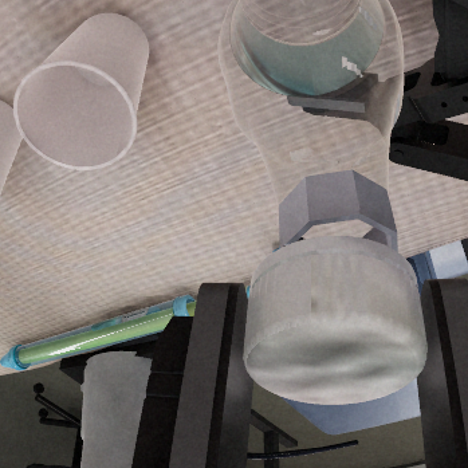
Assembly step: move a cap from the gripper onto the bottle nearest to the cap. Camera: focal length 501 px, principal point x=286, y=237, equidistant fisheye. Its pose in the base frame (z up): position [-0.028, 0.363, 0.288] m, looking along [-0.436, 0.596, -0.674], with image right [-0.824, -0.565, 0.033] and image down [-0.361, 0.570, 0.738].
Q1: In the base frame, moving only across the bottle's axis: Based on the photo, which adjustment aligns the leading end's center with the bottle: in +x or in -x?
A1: -x
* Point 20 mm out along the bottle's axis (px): x=351, y=339
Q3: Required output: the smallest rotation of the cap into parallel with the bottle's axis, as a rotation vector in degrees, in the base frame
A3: [2, -3, 0]
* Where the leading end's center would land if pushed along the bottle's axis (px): x=328, y=242
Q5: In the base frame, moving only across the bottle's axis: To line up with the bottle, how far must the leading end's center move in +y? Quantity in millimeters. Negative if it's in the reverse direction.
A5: +2
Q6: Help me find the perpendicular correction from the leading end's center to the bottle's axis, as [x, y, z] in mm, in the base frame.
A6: [-5.3, 2.3, 0.0]
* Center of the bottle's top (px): x=341, y=257
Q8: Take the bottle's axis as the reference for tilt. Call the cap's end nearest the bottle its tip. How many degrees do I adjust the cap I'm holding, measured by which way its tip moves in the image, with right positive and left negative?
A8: -4°
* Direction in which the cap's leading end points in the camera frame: [0.03, -0.74, 0.67]
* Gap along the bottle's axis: 12 mm
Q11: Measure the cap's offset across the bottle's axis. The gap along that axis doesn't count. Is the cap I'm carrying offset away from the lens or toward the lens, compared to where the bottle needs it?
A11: It's offset toward the lens.
